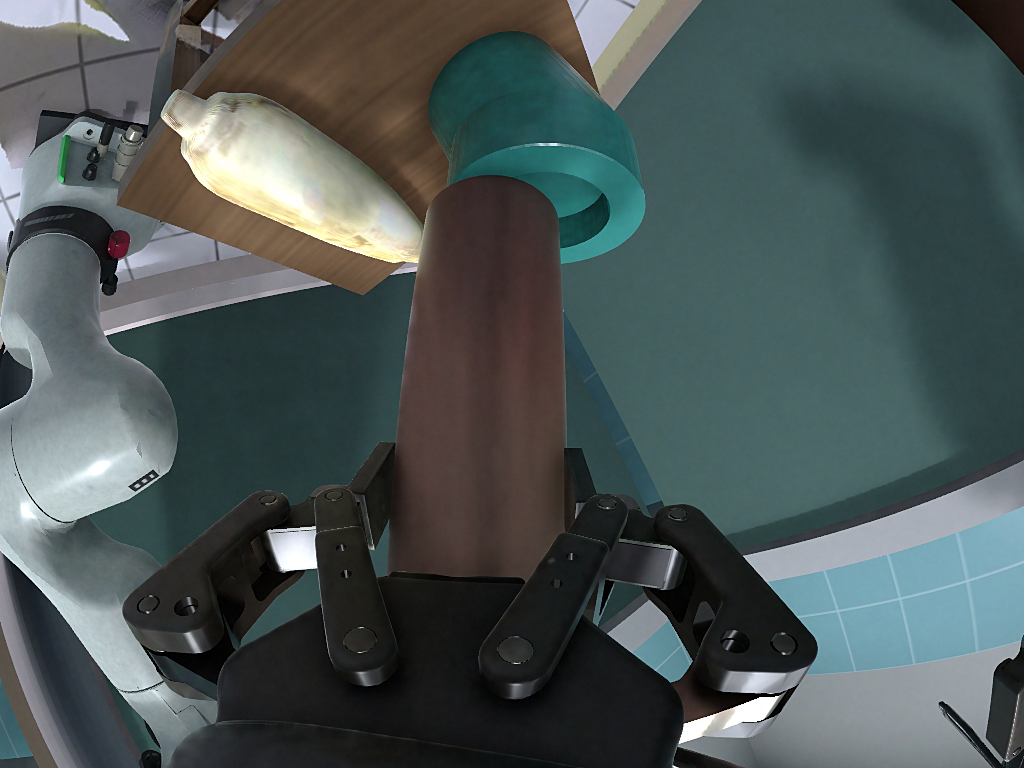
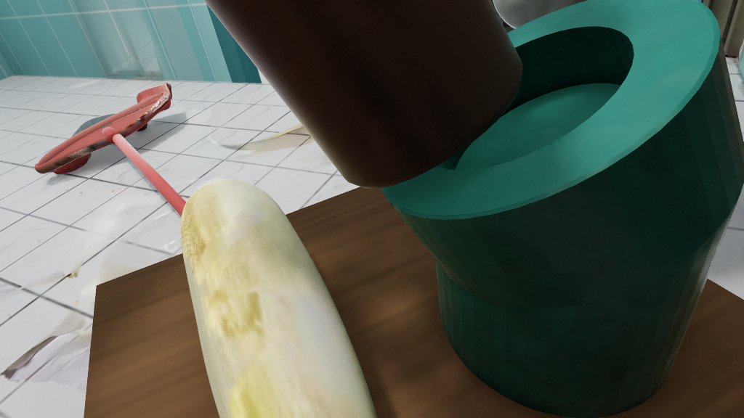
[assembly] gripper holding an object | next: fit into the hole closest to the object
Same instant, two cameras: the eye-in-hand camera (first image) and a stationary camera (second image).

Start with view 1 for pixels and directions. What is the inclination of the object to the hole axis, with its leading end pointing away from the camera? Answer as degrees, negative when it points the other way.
6
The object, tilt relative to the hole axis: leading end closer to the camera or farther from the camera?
farther
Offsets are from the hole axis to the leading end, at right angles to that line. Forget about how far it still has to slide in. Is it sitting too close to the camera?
Yes
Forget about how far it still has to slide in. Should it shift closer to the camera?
No
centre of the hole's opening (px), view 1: [545, 215]
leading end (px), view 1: [492, 219]
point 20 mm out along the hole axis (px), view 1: [546, 248]
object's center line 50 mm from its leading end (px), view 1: [487, 306]
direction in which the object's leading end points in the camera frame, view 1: [0.02, -0.93, 0.36]
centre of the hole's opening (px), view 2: [513, 94]
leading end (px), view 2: [430, 125]
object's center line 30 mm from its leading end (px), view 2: [377, 43]
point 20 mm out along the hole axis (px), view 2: [484, 38]
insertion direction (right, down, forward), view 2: [0.56, 0.67, 0.48]
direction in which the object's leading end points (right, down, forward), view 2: [0.57, 0.72, 0.39]
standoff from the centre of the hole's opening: 4.9 mm
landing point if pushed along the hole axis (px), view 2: [438, 137]
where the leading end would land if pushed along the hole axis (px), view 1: [492, 212]
